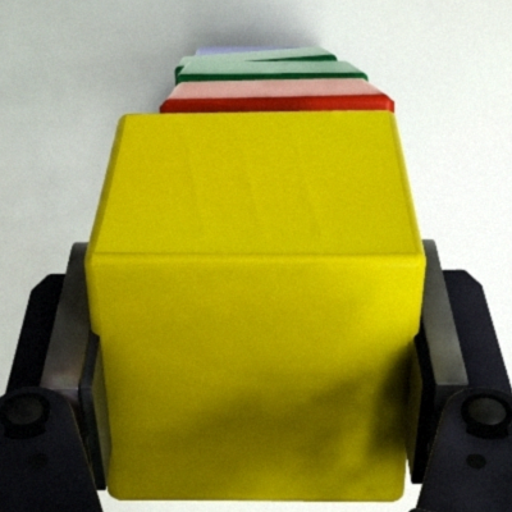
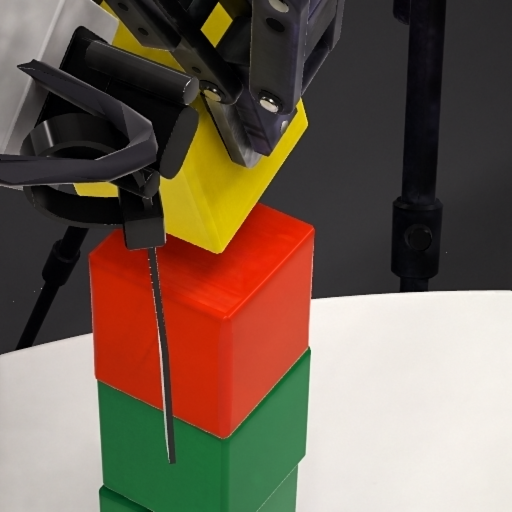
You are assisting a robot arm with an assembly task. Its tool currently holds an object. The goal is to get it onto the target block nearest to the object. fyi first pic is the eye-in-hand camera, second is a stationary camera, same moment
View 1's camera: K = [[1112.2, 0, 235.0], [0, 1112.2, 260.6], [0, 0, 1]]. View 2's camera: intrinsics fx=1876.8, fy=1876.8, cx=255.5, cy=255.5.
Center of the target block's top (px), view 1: x=278, y=211
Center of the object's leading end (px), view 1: x=257, y=226
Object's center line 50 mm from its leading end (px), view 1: x=259, y=396
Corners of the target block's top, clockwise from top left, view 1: x=157, y=100, x=395, y=94, x=392, y=318, x=166, y=323
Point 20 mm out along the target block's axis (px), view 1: x=281, y=231
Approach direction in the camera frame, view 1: [0.01, -0.24, 0.97]
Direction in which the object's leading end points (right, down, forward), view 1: [0.01, -0.55, 0.83]
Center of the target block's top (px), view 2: x=202, y=238
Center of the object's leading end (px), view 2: x=192, y=160
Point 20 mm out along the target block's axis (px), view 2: x=202, y=185
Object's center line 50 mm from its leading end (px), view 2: x=154, y=51
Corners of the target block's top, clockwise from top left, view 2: x=84, y=253, x=179, y=167, x=317, y=224, x=228, y=317
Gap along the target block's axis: 26 mm
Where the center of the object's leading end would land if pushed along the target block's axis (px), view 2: x=193, y=228
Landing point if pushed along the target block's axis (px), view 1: x=255, y=201

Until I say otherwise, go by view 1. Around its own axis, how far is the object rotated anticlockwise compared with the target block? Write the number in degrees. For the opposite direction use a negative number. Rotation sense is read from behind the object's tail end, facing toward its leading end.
0

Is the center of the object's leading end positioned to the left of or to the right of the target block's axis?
Left

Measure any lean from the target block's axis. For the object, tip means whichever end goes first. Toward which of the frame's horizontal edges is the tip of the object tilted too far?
Toward the top edge

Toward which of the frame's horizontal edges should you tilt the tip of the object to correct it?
Toward the bottom edge

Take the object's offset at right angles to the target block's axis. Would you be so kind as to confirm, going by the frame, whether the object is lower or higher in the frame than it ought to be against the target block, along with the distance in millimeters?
Higher, 2 mm

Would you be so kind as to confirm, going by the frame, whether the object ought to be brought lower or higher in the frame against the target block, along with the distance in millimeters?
Lower, 2 mm

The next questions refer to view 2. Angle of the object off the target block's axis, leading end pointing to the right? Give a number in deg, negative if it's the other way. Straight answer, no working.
+11

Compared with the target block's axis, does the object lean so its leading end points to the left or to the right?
Right
